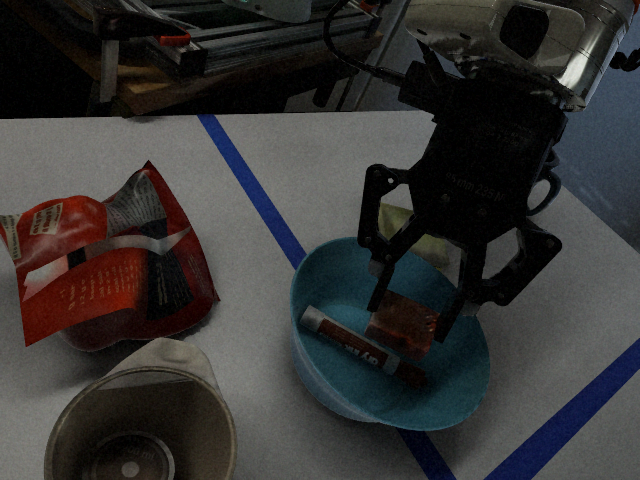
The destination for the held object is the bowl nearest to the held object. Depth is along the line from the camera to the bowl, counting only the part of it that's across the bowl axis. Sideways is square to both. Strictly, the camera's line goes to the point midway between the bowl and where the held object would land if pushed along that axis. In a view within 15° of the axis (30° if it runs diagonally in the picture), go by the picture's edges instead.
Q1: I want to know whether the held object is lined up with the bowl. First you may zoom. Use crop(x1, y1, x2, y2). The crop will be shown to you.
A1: crop(180, 100, 560, 480)
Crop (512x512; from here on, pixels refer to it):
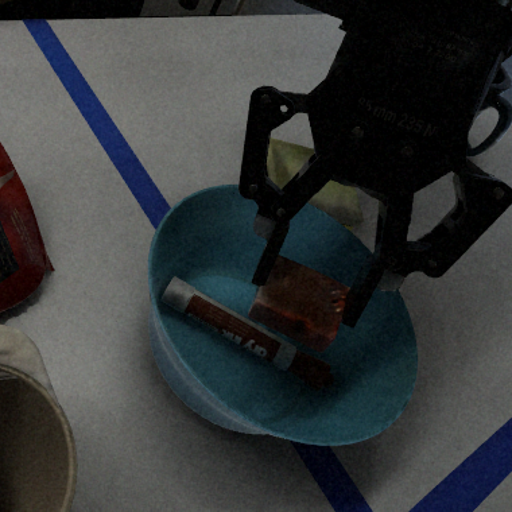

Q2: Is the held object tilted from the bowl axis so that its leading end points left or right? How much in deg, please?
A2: right, 6°

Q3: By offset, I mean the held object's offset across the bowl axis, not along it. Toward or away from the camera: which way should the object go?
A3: Away from the camera

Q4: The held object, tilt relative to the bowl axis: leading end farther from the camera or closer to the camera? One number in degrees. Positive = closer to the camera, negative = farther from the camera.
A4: +1

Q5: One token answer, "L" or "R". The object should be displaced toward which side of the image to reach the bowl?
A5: L

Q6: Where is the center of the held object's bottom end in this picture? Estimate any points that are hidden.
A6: (295, 310)

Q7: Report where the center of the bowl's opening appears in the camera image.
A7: (288, 294)

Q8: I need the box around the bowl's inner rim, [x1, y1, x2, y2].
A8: [152, 186, 412, 439]

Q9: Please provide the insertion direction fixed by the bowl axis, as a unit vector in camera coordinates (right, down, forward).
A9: [-0.36, 0.66, 0.67]

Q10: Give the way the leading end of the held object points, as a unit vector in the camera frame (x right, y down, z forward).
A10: [-0.29, 0.73, 0.62]

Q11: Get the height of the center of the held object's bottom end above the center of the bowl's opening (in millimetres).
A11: 6.3 mm

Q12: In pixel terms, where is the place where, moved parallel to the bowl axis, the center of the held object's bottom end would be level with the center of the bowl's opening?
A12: (290, 315)
